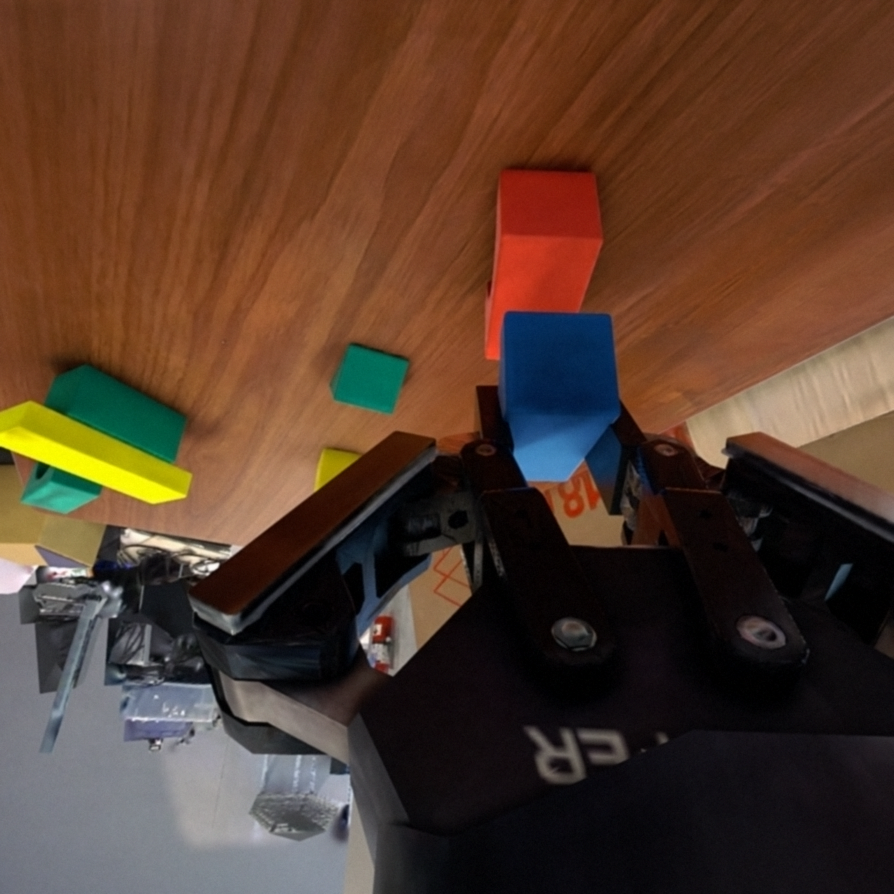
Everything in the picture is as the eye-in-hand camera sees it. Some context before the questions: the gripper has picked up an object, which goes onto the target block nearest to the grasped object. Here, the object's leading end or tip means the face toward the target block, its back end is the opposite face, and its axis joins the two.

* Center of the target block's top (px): [535, 309]
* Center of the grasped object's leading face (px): [538, 364]
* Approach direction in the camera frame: [0.04, -0.89, 0.45]
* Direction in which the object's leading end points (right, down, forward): [0.02, -0.94, 0.34]
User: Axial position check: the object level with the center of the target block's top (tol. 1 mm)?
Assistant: No
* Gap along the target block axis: 22 mm
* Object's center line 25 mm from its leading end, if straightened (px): [541, 434]
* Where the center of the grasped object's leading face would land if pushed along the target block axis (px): [535, 308]
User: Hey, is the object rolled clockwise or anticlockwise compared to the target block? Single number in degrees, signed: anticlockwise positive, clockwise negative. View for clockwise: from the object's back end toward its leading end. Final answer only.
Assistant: -1
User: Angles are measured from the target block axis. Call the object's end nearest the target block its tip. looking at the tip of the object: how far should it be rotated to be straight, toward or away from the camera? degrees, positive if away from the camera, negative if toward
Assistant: +7°
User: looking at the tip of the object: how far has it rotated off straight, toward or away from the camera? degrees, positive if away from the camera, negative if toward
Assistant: -7°
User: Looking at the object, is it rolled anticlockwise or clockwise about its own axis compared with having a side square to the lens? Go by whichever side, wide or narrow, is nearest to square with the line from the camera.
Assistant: Clockwise
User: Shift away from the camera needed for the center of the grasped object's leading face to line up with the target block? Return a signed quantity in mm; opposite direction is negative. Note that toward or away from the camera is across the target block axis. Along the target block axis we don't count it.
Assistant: 0
